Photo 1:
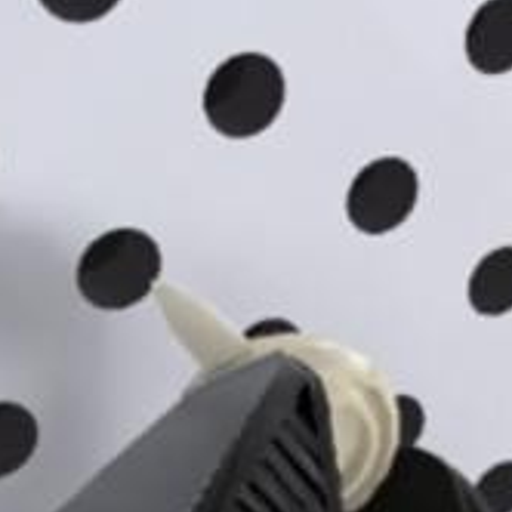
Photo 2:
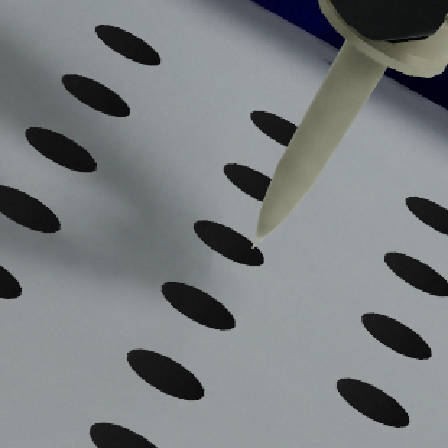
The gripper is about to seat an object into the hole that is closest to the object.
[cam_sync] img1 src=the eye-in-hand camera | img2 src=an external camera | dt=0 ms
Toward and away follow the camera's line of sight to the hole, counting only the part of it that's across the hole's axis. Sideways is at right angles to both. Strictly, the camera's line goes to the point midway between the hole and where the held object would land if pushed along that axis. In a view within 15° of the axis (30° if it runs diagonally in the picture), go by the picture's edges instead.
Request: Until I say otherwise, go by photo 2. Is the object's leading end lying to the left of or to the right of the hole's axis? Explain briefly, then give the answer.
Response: Leading end at [251, 249], hole at [198, 306]
Gap along the axis ≈ 9.2 mm
Pushed straight in, it lands at [217, 310]
Its miss has a component of 18.5 px to the right
Scale that way ≈ 8.18 px/mm
Offset = 18.5 / 8.18 = 2.3 mm
Answer: Right
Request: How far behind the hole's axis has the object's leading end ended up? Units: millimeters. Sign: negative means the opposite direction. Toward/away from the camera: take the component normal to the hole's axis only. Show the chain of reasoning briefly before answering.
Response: Photo 2: leading end at [251, 249], hole at [198, 306]
Photo 1: leading end at [150, 279], hole at [119, 269]
Let g be the gap along the axis, d the offset away from photo 2's camera, and s the offset to the right in photo 2
s ≈ 2.3 mm
In photo 2 it looks 9.2 mm out along the axis: 0.93 g + 0.36 d = 9.2
In photo 1 it looks 3.0 mm out along the axis: 0.53 g - 0.82 d - 0.21 s = 3.0
Solving: g = 9.2 mm, d = 1.7 mm
Answer: 1.7
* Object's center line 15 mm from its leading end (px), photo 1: [207, 339]
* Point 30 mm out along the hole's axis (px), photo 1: [227, 392]
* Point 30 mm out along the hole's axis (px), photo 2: [313, 102]
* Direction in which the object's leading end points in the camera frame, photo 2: [-0.47, 0.80, 0.38]
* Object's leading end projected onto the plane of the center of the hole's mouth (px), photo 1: [120, 246]
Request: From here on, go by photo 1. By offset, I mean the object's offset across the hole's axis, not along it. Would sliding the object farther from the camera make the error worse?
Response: No
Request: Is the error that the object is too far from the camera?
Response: No
